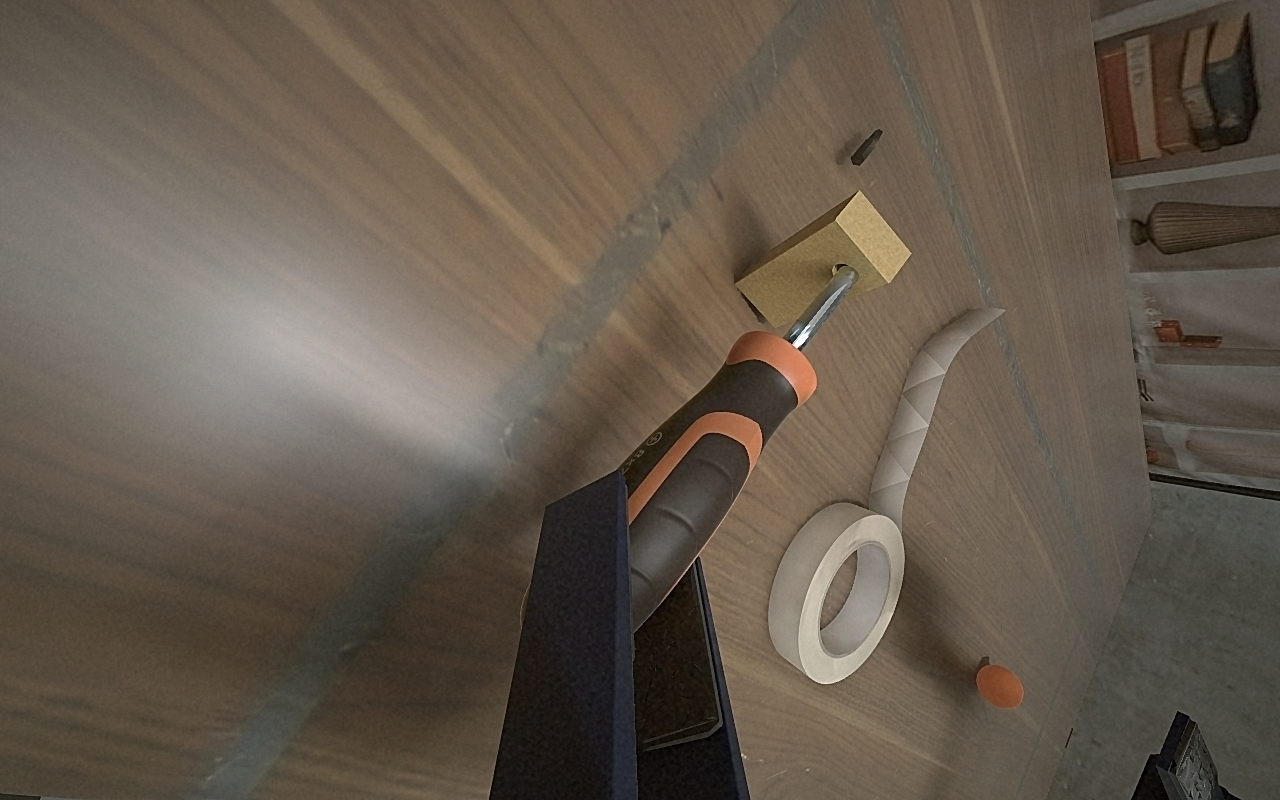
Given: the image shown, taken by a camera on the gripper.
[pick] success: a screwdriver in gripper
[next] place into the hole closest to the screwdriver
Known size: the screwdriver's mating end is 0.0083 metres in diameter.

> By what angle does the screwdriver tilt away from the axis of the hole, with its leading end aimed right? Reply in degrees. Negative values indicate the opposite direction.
0.8
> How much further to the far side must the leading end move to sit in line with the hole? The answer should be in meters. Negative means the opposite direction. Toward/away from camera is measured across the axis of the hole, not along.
0.0036
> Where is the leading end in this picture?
(849, 274)
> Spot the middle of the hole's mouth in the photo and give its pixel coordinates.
(843, 273)
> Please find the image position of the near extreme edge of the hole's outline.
(849, 266)
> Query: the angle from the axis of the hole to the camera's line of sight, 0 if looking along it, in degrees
48.3
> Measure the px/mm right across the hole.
2.6
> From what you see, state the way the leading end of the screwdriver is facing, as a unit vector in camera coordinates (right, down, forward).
[0.64, -0.72, 0.27]
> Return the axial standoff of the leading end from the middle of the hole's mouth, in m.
0.0021
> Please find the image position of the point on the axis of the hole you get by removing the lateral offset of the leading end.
(841, 277)
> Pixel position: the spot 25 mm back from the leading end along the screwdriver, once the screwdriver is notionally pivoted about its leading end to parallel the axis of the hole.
(815, 317)
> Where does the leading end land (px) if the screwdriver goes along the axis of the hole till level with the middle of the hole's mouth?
(851, 270)
